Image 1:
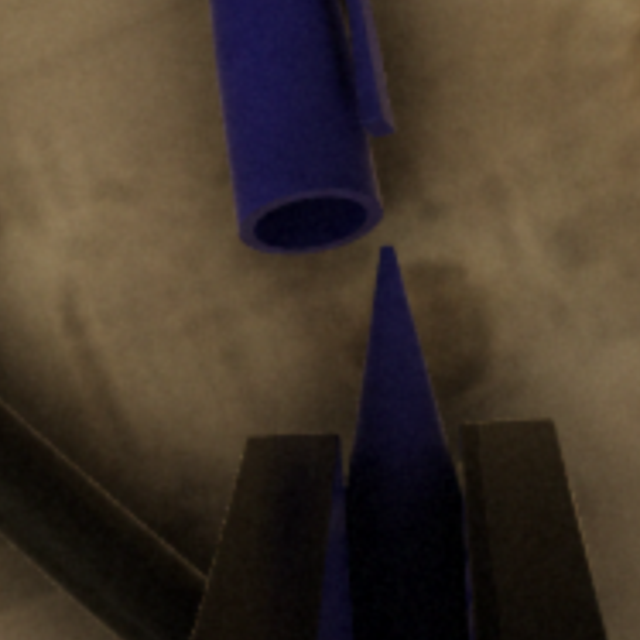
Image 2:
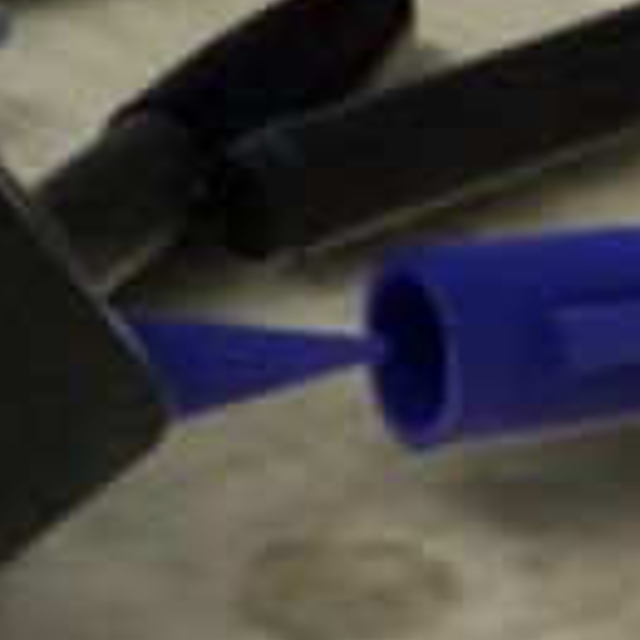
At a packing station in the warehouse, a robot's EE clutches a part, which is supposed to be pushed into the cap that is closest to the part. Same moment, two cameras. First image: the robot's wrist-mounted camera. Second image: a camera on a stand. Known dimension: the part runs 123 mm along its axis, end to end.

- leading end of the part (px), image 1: (387, 246)
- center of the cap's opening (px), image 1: (310, 223)
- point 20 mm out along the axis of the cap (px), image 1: (351, 461)
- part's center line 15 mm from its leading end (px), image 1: (398, 436)
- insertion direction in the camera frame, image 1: [-0.16, -0.94, 0.30]
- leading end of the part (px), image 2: (387, 347)
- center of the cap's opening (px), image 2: (409, 352)
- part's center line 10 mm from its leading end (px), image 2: (210, 366)
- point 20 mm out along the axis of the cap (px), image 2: (79, 393)
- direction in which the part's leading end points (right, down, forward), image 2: [0.92, -0.14, 0.37]
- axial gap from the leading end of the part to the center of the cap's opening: 5 mm
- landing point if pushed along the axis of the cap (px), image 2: (460, 338)
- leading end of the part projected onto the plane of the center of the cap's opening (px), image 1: (377, 194)
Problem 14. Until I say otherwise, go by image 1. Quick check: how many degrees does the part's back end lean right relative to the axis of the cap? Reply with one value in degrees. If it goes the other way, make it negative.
-7
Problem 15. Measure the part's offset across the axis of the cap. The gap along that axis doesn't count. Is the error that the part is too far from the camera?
No
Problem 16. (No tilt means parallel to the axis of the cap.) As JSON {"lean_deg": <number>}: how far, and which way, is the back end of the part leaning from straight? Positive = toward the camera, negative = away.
{"lean_deg": -2}
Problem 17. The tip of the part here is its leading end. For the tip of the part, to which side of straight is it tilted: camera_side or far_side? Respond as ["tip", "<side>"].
["tip", "camera_side"]
